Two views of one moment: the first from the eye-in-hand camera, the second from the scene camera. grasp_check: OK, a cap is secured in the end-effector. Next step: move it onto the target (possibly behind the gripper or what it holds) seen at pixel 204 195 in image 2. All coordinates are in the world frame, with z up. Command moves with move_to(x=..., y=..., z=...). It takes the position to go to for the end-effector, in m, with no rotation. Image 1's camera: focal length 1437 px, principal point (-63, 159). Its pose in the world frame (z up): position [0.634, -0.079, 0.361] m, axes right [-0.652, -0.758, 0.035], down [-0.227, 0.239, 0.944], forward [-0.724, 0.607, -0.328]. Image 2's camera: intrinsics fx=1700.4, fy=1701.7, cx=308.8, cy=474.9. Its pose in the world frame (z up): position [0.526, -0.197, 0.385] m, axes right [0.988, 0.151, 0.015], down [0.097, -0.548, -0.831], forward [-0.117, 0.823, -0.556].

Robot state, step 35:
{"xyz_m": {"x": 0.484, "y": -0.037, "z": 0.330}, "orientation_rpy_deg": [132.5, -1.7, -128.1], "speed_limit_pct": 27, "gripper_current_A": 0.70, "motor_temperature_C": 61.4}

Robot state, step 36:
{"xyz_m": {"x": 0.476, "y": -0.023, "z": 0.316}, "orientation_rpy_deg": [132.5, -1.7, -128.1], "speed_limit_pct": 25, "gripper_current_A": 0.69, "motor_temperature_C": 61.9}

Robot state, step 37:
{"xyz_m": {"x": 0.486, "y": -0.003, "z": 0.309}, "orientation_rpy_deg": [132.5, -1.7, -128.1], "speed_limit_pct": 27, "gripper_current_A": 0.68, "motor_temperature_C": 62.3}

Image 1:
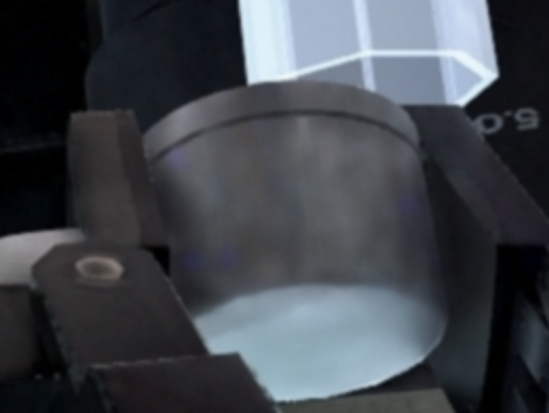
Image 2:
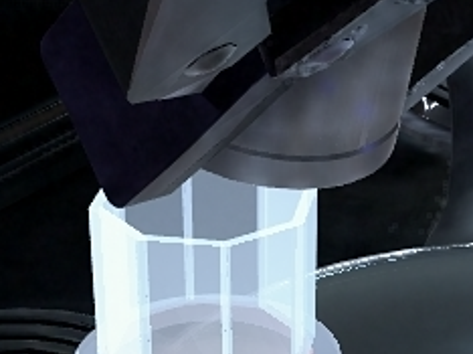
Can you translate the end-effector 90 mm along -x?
move_to(x=0.396, y=-0.003, z=0.309)
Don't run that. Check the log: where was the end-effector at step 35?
{"x": 0.484, "y": -0.037, "z": 0.330}
